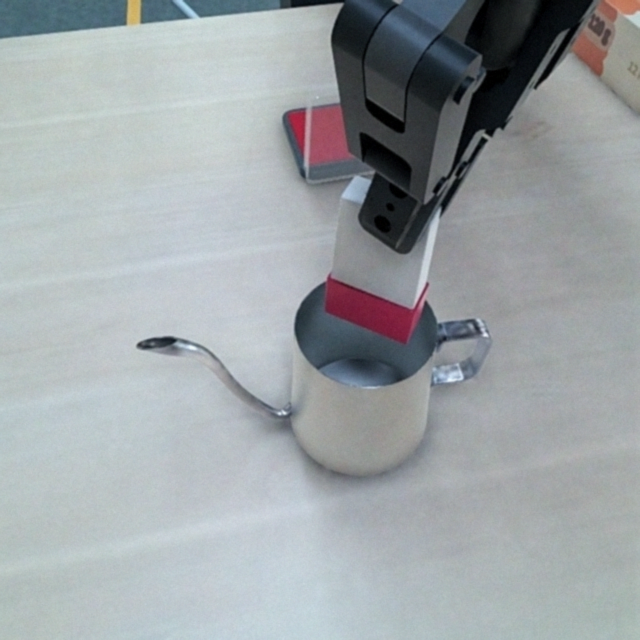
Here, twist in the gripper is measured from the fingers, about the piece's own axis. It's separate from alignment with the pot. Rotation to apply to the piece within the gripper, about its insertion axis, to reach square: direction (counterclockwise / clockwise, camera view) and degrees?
clockwise, 9°

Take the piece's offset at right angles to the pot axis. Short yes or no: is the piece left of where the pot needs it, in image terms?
No

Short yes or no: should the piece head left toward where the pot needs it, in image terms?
Yes

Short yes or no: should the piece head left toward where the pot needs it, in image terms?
Yes

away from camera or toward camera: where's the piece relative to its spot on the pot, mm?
away from camera, 3 mm

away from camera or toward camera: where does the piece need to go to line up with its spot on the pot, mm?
toward camera, 3 mm

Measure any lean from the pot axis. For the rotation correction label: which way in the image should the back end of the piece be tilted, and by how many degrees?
Left, 2°

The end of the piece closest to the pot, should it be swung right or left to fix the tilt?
It should be swung right.

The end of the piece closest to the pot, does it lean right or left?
It leans left.
